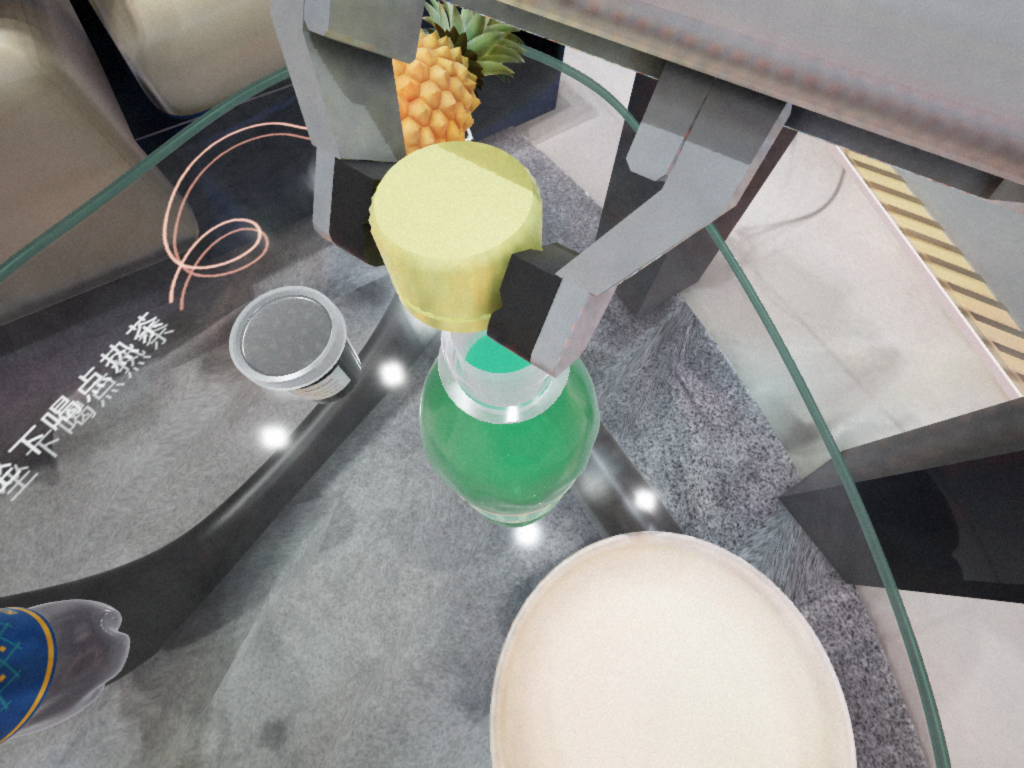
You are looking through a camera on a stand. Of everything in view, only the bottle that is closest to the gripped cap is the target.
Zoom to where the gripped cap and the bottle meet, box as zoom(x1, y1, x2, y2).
zoom(340, 130, 650, 440)
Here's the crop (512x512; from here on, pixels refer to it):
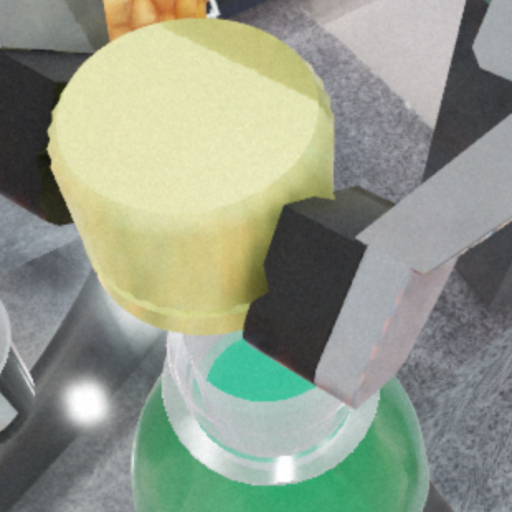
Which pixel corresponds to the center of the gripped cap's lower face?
(211, 229)
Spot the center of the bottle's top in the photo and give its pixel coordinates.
(266, 323)
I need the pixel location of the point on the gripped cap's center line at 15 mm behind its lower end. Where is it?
(193, 140)
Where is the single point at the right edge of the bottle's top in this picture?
(365, 310)
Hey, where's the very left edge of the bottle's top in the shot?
(166, 337)
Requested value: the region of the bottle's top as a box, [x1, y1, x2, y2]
[167, 239, 365, 416]
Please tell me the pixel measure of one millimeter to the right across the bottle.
7.8
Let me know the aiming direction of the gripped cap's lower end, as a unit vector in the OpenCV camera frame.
[0.04, 0.41, 0.91]
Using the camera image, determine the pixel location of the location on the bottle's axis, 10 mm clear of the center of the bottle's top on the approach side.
(263, 282)
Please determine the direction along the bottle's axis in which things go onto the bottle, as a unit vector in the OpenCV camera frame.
[0.02, 0.35, 0.94]
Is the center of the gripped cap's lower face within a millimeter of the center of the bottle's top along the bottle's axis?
no
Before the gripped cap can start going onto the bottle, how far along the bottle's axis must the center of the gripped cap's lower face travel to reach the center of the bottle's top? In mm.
4.9 mm
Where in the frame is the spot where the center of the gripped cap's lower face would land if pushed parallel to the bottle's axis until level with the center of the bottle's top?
(215, 251)
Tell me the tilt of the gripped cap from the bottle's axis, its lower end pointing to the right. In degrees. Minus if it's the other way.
0.7
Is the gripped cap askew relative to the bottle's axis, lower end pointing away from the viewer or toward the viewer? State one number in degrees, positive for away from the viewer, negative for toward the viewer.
-3.6
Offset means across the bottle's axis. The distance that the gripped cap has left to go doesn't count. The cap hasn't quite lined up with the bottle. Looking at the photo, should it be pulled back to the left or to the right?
It should be pulled back to the right.
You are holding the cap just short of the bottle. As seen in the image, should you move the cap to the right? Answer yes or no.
Yes
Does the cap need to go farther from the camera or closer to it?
Closer to the camera, by 11.8 mm.
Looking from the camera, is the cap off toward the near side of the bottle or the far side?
Far side
